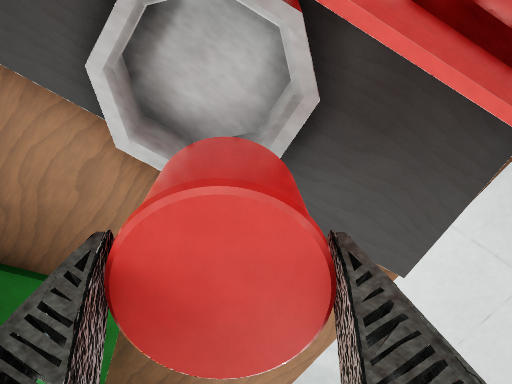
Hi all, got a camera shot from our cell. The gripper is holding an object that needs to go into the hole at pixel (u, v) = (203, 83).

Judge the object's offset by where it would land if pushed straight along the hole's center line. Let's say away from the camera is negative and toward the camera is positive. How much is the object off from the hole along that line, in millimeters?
-17.5 mm
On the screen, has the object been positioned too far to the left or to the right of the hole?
It has been positioned too far to the right.
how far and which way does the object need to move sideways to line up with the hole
8.7 mm left
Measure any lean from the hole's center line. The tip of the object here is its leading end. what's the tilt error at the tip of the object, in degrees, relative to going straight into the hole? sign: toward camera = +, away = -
-2.3°
